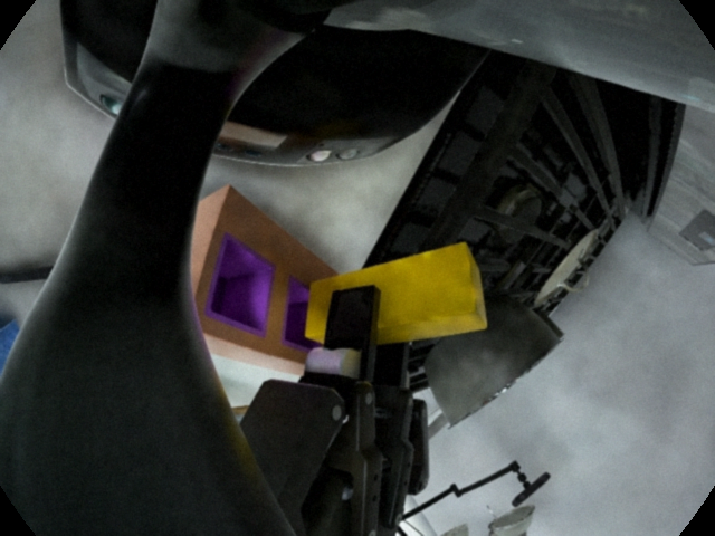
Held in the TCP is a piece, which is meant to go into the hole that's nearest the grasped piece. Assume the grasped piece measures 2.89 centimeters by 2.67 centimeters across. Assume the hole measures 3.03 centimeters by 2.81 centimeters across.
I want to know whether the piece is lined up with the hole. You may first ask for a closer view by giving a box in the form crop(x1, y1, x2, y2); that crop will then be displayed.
crop(200, 130, 510, 440)
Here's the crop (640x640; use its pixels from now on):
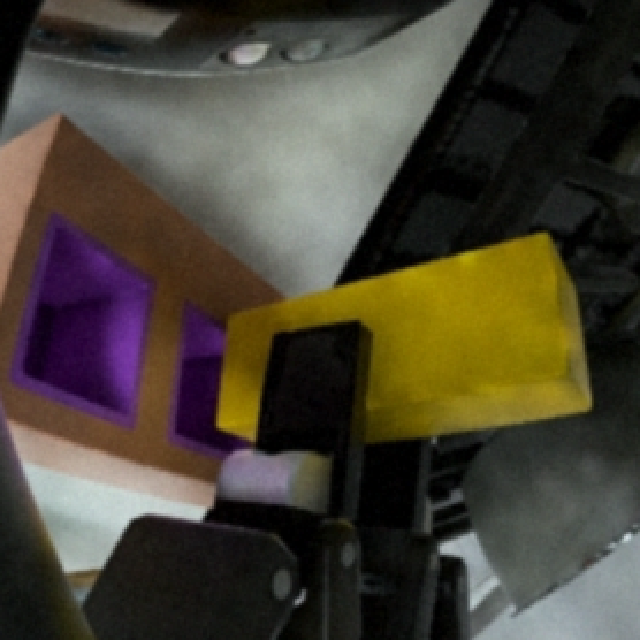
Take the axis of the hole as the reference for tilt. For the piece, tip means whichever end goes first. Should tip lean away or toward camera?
toward
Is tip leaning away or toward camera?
away
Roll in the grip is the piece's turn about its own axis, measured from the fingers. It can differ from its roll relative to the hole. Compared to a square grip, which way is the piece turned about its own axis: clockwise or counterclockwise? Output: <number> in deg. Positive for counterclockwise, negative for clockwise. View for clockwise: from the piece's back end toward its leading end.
+1
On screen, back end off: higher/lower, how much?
Higher, 2°
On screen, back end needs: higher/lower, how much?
Lower, 2°
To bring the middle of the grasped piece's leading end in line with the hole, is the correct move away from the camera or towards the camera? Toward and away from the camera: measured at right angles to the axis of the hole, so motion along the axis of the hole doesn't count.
Towards
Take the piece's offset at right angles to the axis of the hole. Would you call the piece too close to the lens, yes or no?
No
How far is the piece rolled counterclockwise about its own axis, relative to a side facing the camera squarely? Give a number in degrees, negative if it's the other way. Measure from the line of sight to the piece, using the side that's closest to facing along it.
-23
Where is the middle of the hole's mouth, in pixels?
(217, 387)
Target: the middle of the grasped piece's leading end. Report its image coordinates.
(255, 386)
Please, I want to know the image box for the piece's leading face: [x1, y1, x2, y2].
[213, 314, 290, 453]
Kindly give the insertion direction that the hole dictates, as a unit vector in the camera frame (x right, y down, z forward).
[-0.89, 0.18, 0.42]
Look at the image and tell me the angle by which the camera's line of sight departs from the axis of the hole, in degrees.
54°
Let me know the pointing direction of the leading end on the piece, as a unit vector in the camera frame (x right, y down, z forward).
[-0.84, 0.23, 0.49]
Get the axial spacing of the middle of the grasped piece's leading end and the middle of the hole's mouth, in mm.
7.5 mm
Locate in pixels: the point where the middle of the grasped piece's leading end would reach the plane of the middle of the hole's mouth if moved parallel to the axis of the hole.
(231, 389)
